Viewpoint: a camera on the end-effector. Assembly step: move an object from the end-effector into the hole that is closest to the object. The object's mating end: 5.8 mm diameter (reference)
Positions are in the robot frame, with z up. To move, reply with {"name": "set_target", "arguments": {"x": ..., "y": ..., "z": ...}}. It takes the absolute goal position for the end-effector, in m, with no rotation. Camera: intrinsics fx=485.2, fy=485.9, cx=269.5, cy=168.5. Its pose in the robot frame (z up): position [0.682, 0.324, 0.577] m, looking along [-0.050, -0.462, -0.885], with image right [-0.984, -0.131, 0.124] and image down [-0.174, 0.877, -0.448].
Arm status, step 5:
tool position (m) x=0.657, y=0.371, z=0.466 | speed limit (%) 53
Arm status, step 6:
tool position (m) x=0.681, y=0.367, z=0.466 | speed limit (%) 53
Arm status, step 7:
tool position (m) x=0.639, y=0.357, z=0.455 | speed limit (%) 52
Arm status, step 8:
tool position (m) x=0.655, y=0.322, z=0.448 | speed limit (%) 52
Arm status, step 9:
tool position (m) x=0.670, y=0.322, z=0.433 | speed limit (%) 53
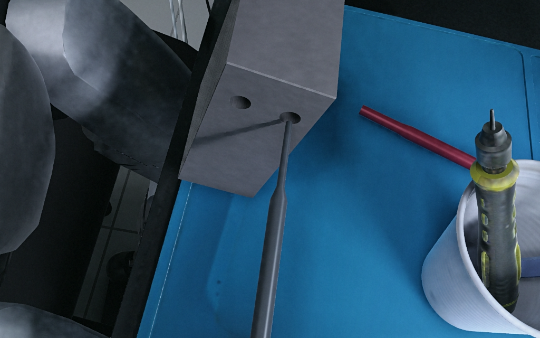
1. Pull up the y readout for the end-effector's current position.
0.322
